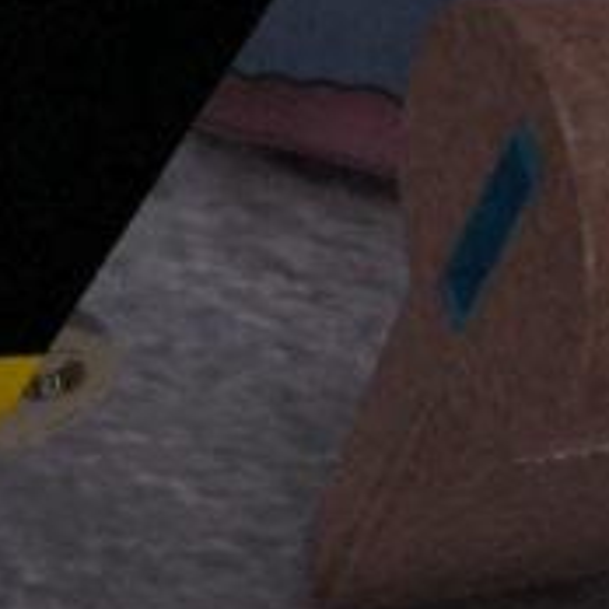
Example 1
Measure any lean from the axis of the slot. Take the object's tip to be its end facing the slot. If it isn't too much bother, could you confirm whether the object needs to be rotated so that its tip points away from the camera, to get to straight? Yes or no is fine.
Yes

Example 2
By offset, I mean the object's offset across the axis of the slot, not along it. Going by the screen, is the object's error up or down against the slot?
The error is down on the screen.

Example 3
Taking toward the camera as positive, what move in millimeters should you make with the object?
3.8 mm

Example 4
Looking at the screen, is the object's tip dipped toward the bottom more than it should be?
No

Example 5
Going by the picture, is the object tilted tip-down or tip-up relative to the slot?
tip-up
